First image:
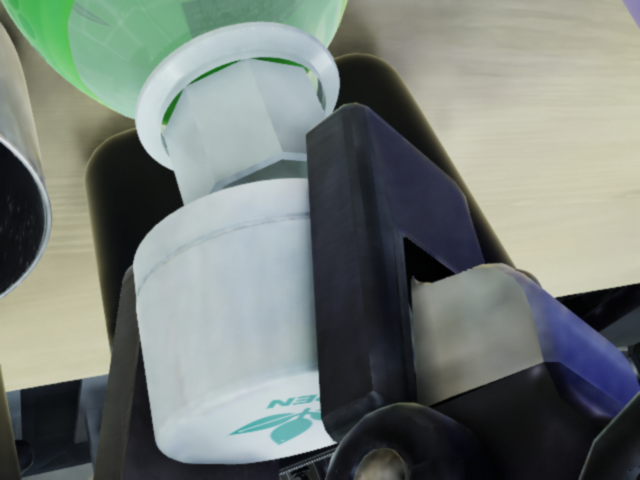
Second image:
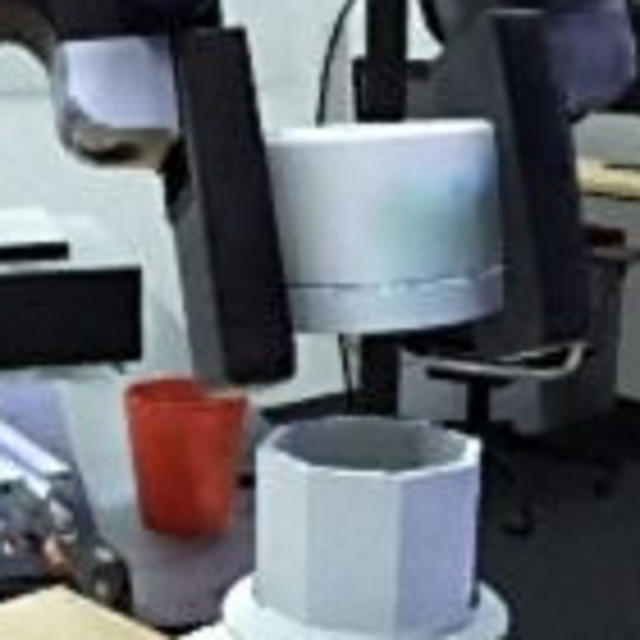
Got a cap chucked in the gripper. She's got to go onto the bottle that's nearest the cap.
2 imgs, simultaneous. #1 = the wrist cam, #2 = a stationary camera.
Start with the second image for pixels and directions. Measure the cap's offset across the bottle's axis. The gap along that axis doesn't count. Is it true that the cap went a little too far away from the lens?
Yes
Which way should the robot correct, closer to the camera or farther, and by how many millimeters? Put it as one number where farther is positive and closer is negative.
-12.2 mm
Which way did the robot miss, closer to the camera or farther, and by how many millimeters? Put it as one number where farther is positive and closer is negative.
+12.2 mm
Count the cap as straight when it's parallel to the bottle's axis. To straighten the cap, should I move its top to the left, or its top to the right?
Top to the right
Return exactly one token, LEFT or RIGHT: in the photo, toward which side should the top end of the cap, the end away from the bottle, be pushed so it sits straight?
RIGHT
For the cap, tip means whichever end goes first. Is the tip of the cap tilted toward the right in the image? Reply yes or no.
yes
